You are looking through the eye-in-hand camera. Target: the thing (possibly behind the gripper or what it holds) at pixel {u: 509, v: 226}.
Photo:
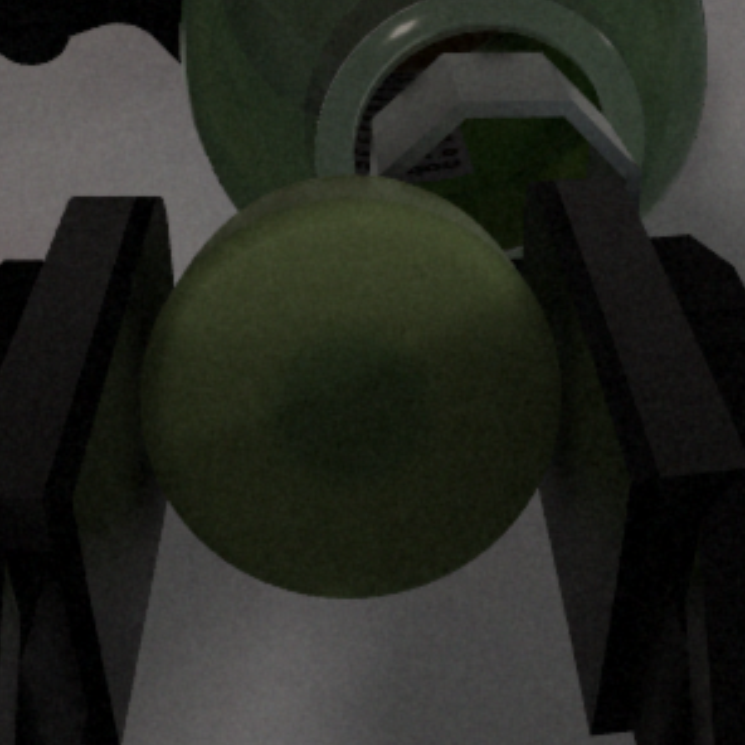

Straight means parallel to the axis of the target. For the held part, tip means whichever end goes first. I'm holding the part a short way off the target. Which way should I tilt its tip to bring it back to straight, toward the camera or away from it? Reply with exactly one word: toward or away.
toward
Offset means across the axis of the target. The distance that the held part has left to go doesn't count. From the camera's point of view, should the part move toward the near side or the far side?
Toward the near side.
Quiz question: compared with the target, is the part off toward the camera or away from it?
Away from it
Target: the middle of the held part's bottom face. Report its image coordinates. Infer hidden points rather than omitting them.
(349, 354)
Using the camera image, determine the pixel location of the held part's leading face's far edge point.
(382, 521)
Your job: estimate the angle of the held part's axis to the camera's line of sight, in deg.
12
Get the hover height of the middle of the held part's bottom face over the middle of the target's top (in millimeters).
8
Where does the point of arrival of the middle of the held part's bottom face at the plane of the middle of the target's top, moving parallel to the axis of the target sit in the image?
(347, 309)
